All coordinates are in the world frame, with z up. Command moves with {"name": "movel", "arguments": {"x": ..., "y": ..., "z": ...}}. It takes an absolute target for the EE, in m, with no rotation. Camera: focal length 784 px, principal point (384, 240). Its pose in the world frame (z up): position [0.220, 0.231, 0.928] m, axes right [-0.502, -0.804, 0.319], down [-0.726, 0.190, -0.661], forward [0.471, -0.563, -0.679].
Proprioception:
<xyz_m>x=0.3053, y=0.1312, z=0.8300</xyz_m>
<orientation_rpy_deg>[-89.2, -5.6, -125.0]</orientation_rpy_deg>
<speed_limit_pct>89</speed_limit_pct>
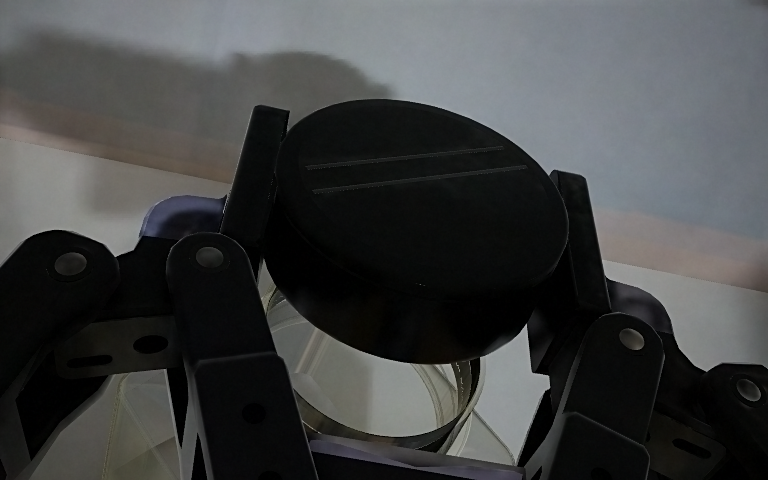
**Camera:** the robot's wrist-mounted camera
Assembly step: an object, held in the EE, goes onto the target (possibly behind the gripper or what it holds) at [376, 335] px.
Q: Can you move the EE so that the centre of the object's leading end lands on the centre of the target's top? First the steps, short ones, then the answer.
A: Now at x=0.3053, y=0.1312, z=0.8300
Move by x=-0.0063, y=0.0033, z=-0.0166
x: 0.3053 - 0.0063 = 0.2990
y: 0.1312 + 0.0033 = 0.1345
z: 0.8300 - 0.0166 = 0.8134
Answer: {"name": "movel", "arguments": {"x": 0.2990, "y": 0.1345, "z": 0.8134}}
